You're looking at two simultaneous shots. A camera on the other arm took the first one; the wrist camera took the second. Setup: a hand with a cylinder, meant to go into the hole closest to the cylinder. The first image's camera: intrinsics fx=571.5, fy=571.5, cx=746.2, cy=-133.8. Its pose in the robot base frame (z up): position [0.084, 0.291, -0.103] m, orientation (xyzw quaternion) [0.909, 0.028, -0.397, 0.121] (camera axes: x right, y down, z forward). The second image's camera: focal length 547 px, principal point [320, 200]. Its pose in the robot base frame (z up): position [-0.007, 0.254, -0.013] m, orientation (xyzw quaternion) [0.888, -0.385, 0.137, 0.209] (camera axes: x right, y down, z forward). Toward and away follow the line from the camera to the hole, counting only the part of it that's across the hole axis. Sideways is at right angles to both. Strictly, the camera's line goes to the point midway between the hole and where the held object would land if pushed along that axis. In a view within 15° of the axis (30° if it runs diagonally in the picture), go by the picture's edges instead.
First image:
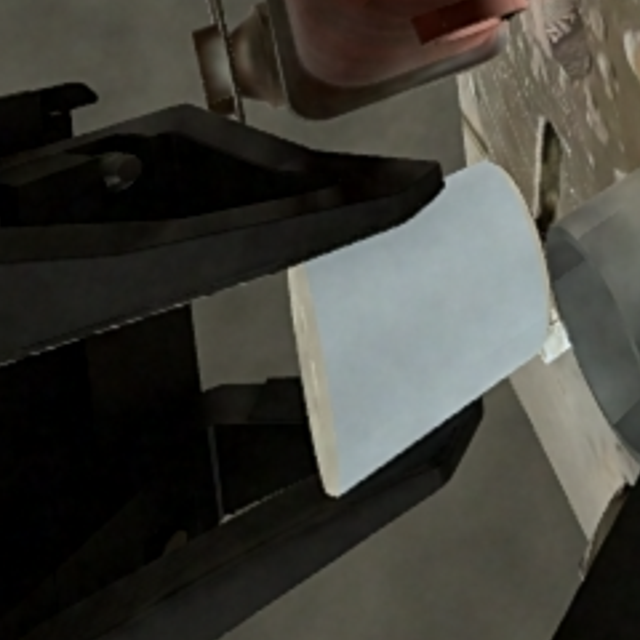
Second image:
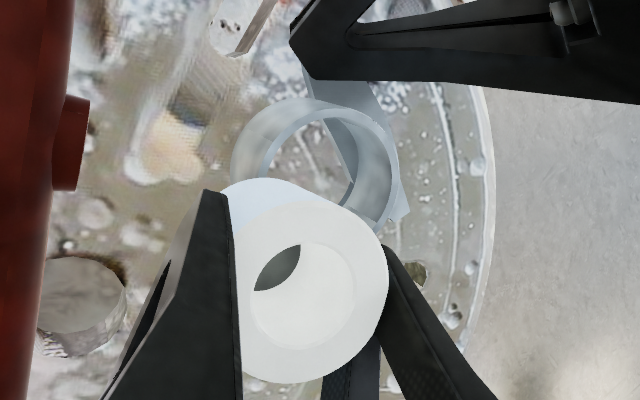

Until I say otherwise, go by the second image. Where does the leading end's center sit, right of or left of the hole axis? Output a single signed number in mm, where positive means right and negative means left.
-20.4
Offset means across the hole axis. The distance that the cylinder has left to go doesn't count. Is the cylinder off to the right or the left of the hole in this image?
The left
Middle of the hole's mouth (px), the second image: [331, 187]
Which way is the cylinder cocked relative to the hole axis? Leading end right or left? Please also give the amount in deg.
3° right
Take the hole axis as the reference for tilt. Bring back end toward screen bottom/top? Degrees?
Toward screen bottom, 6°
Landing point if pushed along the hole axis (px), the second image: [254, 243]
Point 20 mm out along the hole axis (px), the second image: [370, 210]
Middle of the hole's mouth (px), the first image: [596, 340]
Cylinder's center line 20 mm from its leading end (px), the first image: [395, 315]
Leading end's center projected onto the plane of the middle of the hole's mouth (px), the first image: [536, 234]
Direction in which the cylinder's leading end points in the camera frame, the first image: [0.71, -0.09, 0.70]
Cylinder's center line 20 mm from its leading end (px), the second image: [285, 275]
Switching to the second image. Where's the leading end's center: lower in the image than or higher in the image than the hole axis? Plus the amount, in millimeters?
11.7 mm lower
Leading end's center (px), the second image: [260, 250]
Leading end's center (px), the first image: [513, 248]
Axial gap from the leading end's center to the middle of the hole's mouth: 4.6 mm
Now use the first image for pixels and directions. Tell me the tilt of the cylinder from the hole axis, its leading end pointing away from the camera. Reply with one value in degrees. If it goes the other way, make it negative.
+6
